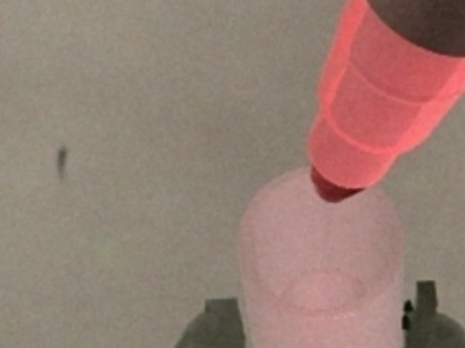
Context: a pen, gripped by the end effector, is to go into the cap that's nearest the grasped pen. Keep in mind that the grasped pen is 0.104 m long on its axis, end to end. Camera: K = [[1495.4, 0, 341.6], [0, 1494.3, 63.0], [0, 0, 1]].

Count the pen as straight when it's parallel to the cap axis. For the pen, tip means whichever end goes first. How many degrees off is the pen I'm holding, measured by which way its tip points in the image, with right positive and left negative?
-17.3°
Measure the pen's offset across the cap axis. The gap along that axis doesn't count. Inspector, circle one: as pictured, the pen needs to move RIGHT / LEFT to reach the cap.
Left
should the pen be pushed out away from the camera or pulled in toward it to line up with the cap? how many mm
pulled in toward the camera, 2.1 mm
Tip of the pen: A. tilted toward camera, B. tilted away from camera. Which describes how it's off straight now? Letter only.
A
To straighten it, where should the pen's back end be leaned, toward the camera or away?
It should be leaned toward the camera.
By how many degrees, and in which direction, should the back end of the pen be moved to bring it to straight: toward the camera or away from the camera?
4.8°, toward the camera
